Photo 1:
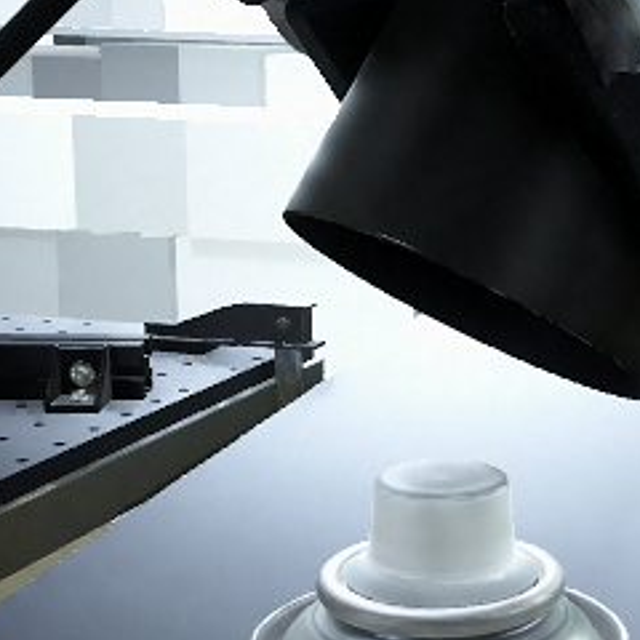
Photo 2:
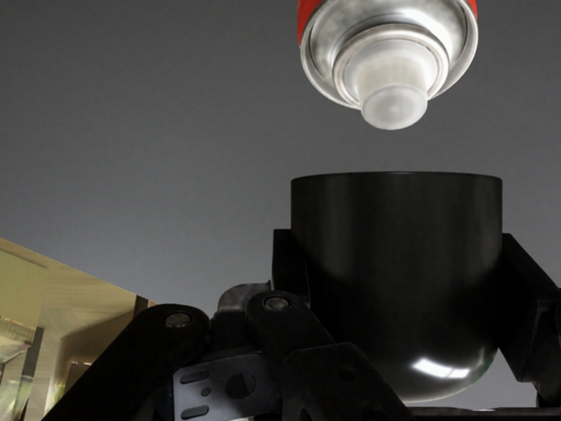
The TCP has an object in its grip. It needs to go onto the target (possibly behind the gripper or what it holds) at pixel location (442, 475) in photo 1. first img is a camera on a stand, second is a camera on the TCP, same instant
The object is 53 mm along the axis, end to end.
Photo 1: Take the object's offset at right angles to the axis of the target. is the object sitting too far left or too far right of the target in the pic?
too far right
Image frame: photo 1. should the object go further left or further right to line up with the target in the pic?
further left
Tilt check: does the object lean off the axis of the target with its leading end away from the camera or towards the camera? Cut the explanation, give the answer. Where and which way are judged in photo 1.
towards
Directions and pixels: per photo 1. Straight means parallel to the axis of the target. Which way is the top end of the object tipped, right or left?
It's tipped right.
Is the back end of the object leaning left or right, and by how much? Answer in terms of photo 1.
Right, 26°
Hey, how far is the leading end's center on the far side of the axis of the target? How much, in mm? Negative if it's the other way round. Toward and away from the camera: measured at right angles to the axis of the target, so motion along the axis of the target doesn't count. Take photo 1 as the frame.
0
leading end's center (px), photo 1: [469, 311]
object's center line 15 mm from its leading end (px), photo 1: [520, 208]
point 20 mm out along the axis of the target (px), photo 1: [443, 324]
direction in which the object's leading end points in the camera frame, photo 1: [-0.42, 0.89, -0.16]
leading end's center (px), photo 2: [393, 181]
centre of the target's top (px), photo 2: [394, 110]
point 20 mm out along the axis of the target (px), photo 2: [400, 169]
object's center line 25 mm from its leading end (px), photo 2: [393, 280]
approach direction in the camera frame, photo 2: [0.02, -0.83, 0.56]
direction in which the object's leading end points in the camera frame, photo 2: [0.01, -1.00, 0.04]
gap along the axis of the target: 22 mm
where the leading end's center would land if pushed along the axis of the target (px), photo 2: [387, 117]
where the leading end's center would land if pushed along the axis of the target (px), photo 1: [467, 474]
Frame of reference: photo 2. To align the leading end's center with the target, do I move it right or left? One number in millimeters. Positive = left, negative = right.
-2
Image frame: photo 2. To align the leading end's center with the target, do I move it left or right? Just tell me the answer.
right
